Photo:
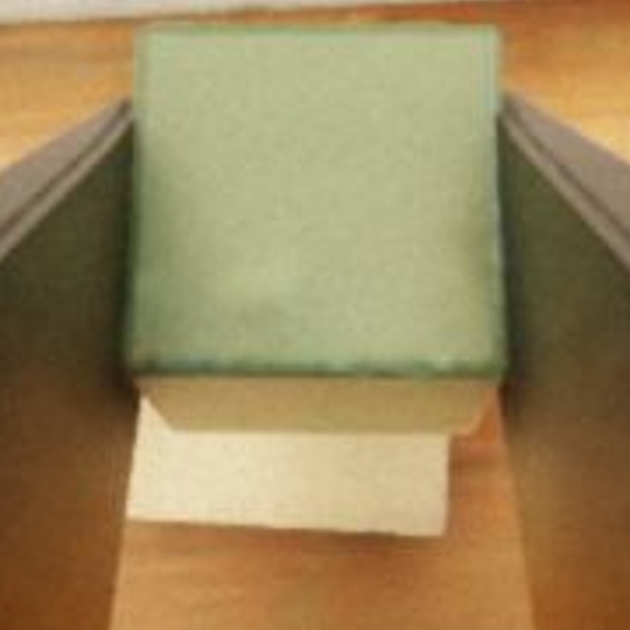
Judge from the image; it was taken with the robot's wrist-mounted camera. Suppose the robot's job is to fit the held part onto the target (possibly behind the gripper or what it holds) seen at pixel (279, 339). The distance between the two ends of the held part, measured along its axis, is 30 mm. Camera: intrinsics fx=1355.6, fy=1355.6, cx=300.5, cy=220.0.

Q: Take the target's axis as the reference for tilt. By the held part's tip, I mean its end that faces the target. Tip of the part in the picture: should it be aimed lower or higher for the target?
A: higher
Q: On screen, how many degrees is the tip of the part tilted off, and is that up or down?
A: 7°, down
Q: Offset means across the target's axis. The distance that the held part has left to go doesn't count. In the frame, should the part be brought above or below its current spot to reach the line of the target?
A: Below
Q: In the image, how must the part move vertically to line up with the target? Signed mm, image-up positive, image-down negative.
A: -2.4 mm
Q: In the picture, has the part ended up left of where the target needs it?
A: No
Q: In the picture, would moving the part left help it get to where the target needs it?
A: Yes
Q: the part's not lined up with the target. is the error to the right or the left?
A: to the right
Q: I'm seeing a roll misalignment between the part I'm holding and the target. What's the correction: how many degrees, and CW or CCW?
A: 2° CW
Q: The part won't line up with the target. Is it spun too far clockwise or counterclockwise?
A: It's spun 2° too far counterclockwise.
